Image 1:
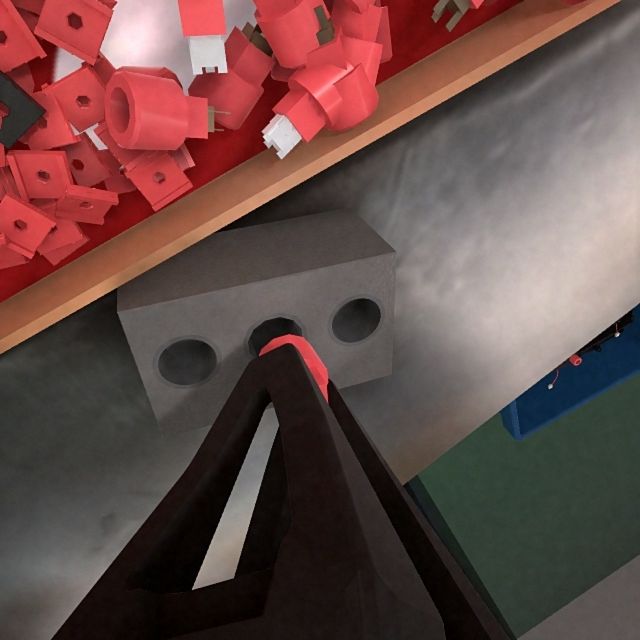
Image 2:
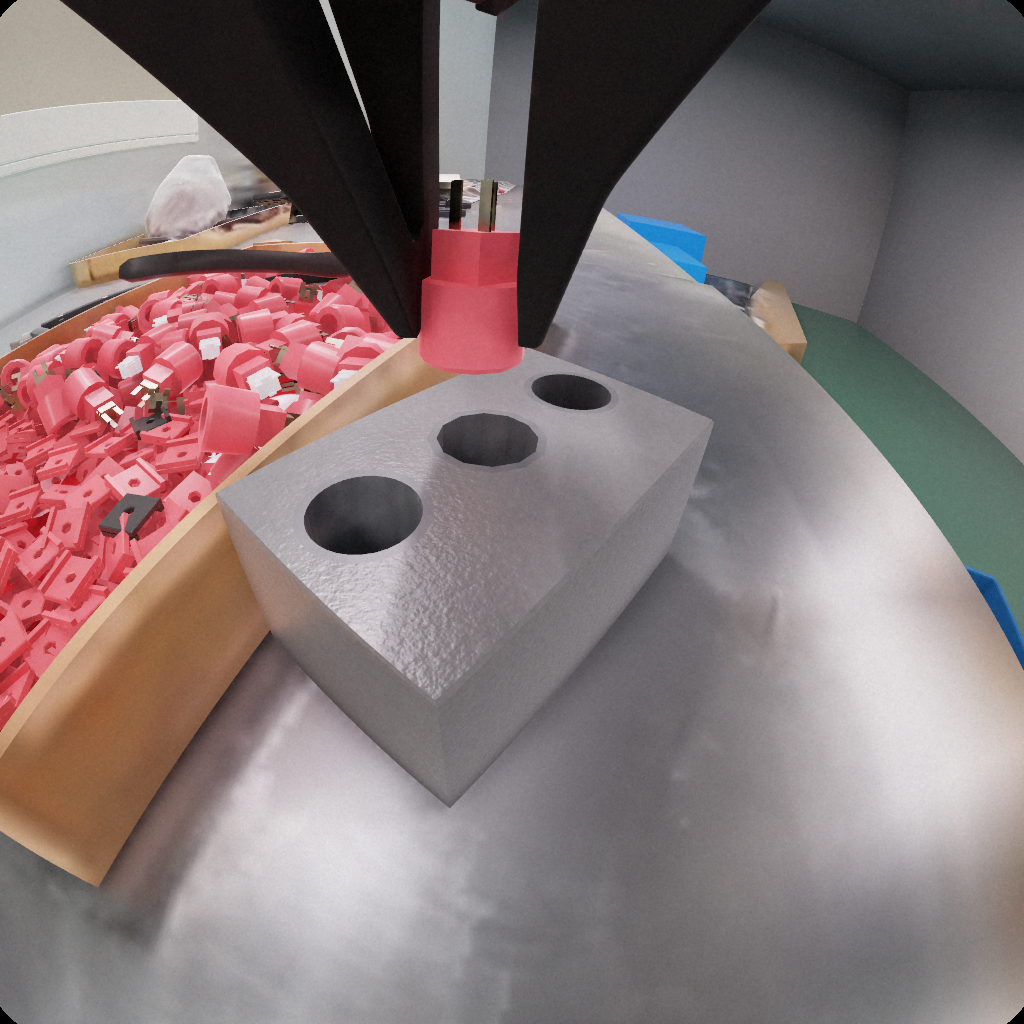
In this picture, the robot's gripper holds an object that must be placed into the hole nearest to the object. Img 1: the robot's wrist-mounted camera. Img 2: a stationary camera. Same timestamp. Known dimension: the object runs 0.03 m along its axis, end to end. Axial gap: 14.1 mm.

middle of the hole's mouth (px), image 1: (275, 341)
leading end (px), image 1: (283, 358)
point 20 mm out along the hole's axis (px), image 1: (293, 380)
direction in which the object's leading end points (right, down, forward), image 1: [-0.38, -0.48, 0.79]
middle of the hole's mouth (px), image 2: (487, 437)
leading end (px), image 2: (471, 359)
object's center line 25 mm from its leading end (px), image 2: (479, 208)
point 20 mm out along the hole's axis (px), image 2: (494, 330)
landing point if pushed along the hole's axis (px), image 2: (468, 431)
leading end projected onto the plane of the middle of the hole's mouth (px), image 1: (272, 331)
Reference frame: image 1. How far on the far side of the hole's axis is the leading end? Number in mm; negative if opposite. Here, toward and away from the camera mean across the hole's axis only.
-4.0
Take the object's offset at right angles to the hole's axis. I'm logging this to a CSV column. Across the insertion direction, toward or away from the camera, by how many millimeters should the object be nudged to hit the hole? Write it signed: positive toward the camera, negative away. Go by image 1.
-4.0
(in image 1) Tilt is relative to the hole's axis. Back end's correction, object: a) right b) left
b
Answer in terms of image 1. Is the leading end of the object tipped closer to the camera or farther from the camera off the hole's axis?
farther
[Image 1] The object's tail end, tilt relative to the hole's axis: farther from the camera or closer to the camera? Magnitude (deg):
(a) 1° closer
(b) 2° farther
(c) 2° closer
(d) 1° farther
c
